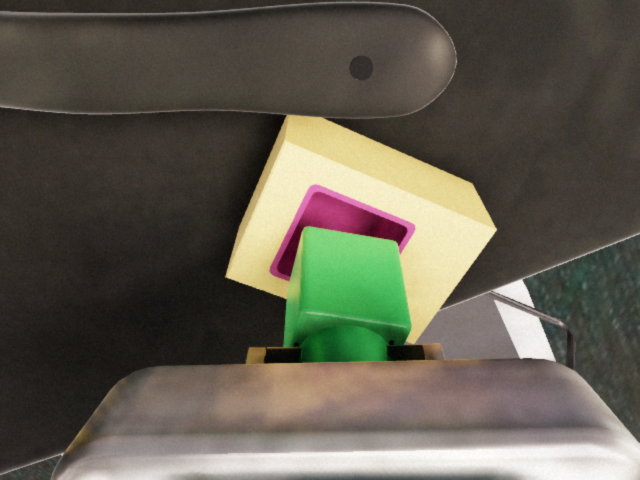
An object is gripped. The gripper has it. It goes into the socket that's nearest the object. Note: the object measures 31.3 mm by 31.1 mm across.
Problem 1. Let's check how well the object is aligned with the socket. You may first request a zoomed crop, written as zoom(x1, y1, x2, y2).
zoom(210, 140, 490, 420)
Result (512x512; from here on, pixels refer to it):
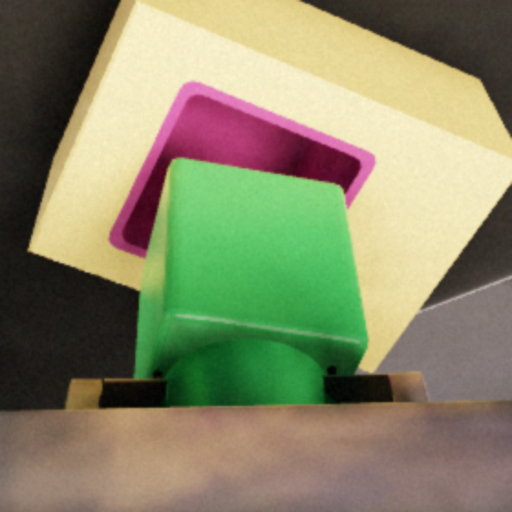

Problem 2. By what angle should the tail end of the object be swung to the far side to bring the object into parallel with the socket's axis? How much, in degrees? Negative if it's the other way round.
-9

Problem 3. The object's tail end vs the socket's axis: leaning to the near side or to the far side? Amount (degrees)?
9 degrees to the far side

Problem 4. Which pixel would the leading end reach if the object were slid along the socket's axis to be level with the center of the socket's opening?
[237, 214]

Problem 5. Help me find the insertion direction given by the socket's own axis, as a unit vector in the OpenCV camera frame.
[0.01, -0.53, 0.85]

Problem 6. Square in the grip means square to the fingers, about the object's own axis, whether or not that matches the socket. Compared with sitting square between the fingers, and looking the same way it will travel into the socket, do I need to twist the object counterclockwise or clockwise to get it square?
counterclockwise

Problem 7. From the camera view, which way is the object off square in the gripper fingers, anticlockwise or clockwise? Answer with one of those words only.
clockwise

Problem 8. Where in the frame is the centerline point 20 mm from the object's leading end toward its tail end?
[241, 314]

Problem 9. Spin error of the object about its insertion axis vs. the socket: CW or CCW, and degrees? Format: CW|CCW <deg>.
CCW 12

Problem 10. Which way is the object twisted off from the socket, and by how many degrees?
Counterclockwise, 12°

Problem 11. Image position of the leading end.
[238, 232]

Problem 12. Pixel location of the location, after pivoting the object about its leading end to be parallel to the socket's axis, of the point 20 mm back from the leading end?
[240, 301]

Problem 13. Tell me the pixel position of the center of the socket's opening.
[238, 201]

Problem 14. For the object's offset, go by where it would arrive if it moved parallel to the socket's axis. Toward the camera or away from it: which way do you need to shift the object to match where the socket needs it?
Toward

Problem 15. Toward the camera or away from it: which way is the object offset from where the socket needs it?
Away

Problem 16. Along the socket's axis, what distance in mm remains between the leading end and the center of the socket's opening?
5.8 mm

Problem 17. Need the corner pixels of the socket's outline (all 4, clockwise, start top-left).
[191, 90], [366, 161], [280, 299], [118, 239]

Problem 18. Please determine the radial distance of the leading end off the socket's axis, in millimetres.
2.9
